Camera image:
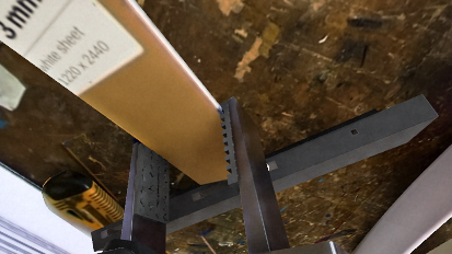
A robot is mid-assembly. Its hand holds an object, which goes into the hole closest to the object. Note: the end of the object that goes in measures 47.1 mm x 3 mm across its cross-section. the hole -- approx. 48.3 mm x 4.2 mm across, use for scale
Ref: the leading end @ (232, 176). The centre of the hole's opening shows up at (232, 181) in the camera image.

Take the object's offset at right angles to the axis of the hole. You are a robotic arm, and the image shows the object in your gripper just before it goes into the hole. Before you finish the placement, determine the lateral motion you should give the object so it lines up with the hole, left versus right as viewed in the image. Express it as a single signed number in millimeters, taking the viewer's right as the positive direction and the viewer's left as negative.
-3 mm
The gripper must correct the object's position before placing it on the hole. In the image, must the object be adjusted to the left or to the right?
To the left
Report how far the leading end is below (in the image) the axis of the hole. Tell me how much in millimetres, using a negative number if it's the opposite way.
-1
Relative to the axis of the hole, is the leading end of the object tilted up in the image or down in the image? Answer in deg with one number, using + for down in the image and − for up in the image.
16
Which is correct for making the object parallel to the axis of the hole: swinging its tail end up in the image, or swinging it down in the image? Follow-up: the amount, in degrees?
16° down
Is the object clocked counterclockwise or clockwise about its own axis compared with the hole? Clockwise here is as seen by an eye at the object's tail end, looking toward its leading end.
clockwise
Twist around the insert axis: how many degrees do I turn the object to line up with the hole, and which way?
15°, counterclockwise
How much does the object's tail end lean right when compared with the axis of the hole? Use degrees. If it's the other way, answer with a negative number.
-14
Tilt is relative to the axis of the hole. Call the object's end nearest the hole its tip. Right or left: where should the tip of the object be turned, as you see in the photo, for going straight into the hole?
left
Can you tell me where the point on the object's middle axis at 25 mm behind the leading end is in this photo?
(211, 157)
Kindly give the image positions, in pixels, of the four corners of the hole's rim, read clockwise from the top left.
(199, 192), (266, 164), (268, 170), (201, 198)
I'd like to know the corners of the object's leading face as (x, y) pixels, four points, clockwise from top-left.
(201, 181), (269, 166), (269, 171), (201, 185)
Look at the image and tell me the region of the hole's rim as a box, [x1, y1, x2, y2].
[199, 164, 268, 198]
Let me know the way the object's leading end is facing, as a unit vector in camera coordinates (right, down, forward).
[0.54, 0.48, 0.69]
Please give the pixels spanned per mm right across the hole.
1.5
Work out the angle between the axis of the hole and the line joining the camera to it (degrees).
17
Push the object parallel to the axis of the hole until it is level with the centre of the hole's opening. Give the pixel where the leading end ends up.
(237, 179)
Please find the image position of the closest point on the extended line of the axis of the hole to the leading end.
(227, 178)
